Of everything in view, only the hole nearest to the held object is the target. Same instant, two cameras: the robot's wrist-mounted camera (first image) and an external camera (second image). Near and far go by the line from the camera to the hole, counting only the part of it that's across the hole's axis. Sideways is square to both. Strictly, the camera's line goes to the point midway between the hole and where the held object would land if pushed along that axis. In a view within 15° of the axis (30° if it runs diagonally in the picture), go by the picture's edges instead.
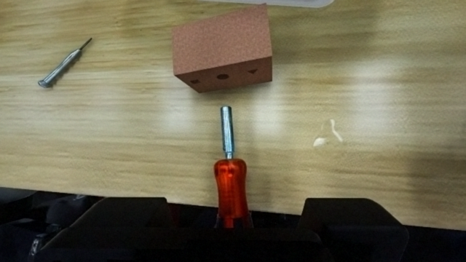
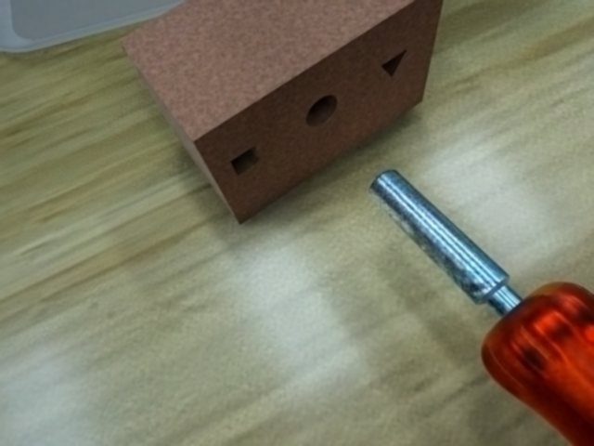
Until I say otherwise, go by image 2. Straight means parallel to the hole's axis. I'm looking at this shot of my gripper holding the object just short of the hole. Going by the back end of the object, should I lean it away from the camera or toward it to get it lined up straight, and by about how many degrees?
Away from the camera, 4°
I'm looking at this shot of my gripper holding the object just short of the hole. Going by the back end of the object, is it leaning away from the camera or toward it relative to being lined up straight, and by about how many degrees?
Toward the camera, 4°
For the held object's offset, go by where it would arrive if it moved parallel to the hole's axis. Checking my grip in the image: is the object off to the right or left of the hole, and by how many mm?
Left, 1.5 mm
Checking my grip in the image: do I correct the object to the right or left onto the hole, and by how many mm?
Right, 1.5 mm
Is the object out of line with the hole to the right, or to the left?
left
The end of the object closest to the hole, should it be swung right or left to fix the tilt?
It should be swung right.
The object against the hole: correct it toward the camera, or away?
toward the camera
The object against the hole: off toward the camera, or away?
away
